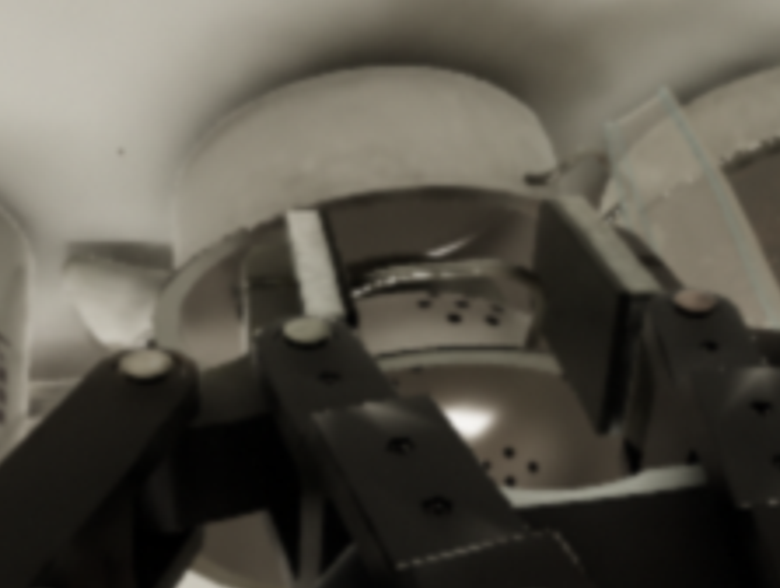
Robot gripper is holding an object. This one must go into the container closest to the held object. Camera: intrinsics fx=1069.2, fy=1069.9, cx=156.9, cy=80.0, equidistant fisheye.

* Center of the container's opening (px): (382, 317)
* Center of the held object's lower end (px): (381, 340)
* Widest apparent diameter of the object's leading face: 260 px
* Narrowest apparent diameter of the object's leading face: 154 px
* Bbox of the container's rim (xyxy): [175, 203, 584, 397]
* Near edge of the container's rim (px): (367, 208)
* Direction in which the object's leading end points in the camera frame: [0.02, -0.63, 0.78]
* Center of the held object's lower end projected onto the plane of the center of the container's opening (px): (378, 317)
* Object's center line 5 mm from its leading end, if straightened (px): (384, 360)
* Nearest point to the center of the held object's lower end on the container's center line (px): (385, 339)

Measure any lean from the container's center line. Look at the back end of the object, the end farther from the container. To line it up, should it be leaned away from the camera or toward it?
Away

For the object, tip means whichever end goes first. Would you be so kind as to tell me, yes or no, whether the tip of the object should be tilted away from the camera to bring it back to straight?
No
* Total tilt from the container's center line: 11.4°
